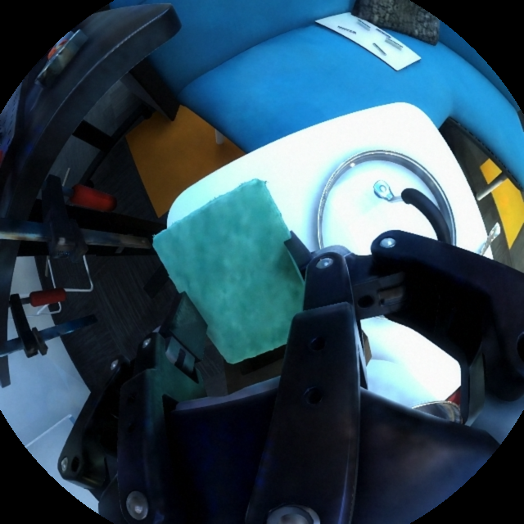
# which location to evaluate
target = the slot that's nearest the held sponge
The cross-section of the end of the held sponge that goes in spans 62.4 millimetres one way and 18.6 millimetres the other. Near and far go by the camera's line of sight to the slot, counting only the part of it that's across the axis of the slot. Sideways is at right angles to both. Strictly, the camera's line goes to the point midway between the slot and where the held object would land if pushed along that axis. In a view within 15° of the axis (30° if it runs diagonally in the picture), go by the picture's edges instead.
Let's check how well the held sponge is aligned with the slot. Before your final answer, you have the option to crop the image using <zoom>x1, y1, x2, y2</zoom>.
<zoom>150, 140, 440, 430</zoom>
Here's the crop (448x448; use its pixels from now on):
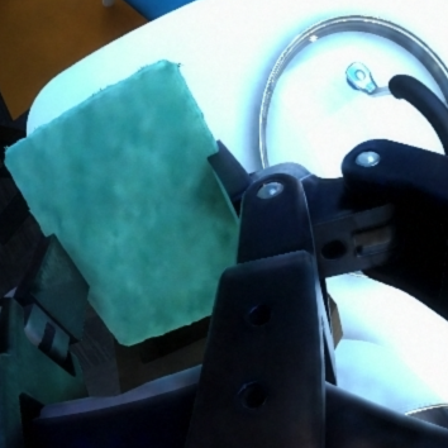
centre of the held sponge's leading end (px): [198, 310]
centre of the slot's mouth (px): [204, 314]
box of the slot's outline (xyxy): [137, 263, 281, 362]
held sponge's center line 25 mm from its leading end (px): [167, 257]
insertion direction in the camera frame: [0.49, 0.69, 0.53]
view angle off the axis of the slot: 37.0°
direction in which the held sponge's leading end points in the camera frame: [0.45, 0.87, 0.22]
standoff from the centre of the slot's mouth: 10.0 mm
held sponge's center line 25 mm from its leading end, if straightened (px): [163, 276]
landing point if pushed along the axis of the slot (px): [209, 321]
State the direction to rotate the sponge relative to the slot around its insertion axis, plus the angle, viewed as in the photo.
counterclockwise, 2.8°
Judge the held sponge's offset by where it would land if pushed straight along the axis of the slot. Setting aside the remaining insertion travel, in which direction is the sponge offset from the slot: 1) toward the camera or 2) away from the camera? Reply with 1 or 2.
1
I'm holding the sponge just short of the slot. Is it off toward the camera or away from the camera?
It's off toward the camera.
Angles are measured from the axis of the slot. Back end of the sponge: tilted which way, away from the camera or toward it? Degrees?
Away from the camera, 17.0°
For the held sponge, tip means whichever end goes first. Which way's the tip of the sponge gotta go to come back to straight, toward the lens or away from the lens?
Away
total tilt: 20.7°
